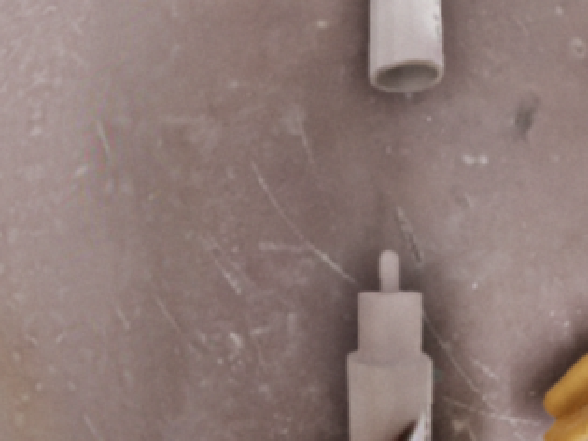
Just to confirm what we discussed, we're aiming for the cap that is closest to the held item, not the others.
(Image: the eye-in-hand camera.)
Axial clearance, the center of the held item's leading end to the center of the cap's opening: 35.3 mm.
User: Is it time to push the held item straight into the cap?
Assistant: No. Move the held item 3.3 mm to the right and 7.3 mm further from the camera. Then push it straight in.
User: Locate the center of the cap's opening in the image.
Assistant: (406, 77)
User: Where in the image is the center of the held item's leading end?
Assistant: (389, 250)
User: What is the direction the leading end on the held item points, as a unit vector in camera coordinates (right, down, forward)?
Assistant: [-0.01, -1.00, -0.03]
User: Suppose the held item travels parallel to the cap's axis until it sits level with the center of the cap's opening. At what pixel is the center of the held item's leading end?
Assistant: (389, 62)
